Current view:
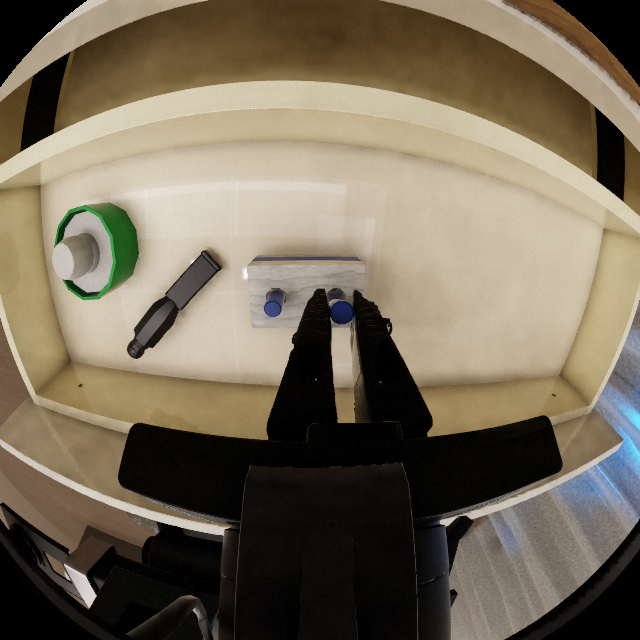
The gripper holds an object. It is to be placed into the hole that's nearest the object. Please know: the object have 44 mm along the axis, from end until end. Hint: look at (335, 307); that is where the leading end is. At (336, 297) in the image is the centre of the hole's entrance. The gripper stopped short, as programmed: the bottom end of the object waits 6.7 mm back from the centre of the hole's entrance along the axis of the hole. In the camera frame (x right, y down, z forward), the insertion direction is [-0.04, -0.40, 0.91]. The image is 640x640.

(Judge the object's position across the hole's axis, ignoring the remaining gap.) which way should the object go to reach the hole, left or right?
right
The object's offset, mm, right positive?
-2 mm
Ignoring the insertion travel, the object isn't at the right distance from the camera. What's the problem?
It's too far from the camera.
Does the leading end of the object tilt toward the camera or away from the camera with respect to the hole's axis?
away
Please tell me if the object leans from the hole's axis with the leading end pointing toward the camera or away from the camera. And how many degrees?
away, 19 degrees
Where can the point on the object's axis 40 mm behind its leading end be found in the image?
(341, 312)
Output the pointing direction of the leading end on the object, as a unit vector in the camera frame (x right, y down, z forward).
[0.00, -0.09, 1.00]
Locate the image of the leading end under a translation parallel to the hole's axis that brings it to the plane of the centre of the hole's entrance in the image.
(334, 303)
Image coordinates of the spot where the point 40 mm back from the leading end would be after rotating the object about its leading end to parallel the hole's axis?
(345, 345)
